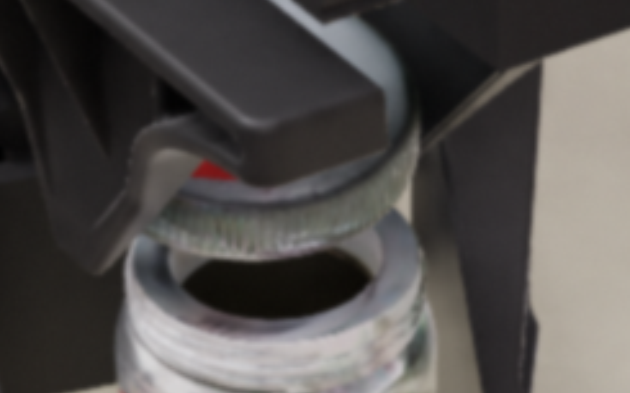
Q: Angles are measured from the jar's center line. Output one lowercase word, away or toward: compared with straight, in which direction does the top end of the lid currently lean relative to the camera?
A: toward

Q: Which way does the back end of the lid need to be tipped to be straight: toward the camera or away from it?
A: The back end needs to be tipped away from the camera.

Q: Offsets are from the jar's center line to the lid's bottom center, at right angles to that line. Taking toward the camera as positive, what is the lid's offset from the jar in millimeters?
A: -8 mm

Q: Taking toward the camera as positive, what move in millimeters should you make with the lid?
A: 8 mm

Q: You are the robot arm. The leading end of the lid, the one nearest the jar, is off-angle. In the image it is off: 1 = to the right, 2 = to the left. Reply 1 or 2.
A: 2

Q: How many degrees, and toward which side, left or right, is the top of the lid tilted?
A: 3 degrees, right

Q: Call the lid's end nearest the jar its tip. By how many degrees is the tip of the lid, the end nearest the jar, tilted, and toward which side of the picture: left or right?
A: 3° to the left

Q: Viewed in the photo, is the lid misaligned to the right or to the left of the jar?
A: Left
